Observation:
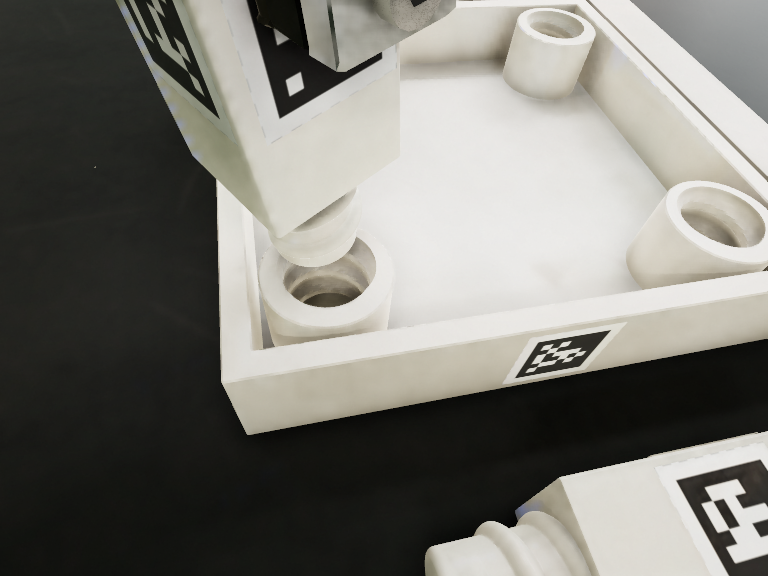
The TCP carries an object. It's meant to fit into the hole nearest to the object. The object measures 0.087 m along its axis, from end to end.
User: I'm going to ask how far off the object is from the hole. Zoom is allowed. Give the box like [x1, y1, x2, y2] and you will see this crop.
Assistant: [160, 0, 580, 420]
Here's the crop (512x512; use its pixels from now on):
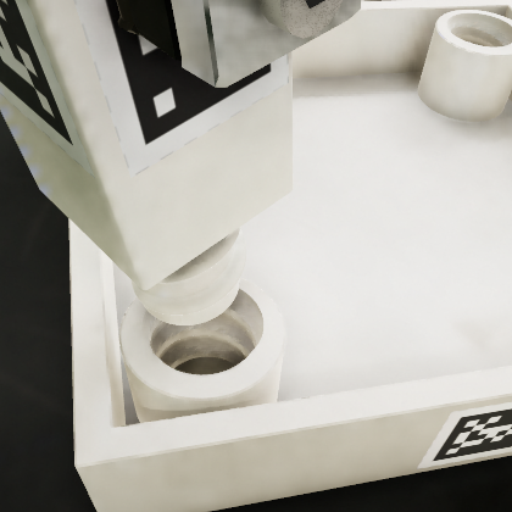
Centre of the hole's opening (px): (204, 324)
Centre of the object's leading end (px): (190, 287)
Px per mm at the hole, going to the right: 5.1
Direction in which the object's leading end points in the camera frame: [0.04, 0.52, 0.85]
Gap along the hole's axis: 2.7 mm
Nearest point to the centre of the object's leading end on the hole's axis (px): (204, 315)
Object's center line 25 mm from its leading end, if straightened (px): (183, 185)
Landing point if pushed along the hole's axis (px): (191, 296)

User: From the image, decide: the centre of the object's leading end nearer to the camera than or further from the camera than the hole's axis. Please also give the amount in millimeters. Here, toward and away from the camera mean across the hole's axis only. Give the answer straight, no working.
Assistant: 7.6 mm further

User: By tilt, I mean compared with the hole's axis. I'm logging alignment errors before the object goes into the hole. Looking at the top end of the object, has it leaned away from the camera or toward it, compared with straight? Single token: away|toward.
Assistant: toward

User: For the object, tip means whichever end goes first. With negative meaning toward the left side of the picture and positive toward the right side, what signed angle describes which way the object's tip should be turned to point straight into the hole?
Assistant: -6.4°

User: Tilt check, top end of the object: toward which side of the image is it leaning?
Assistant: Left
